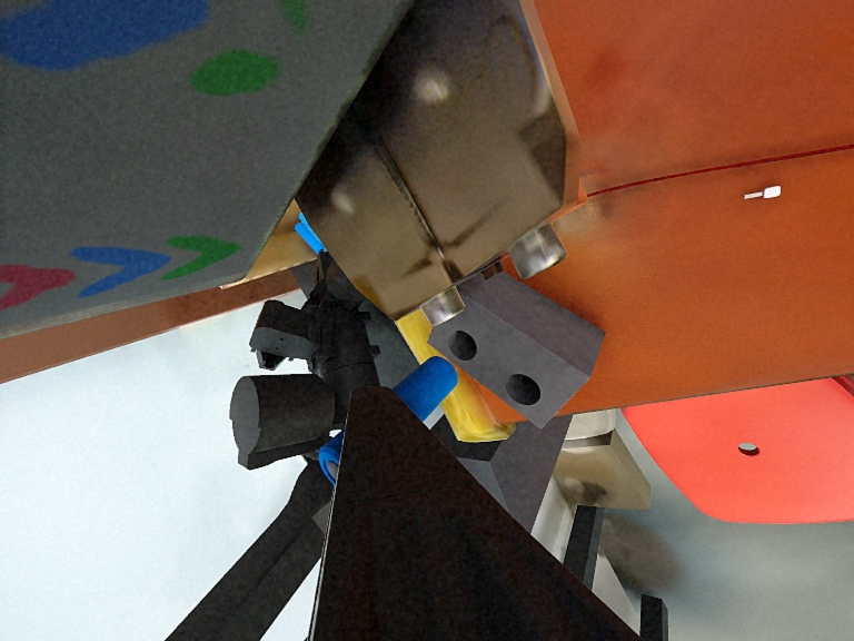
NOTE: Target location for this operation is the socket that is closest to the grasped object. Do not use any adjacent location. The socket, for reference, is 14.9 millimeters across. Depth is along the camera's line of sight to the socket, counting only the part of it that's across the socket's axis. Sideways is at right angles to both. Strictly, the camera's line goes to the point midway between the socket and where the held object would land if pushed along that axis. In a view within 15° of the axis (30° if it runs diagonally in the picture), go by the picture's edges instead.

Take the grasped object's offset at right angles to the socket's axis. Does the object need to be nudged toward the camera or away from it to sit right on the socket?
Away from it
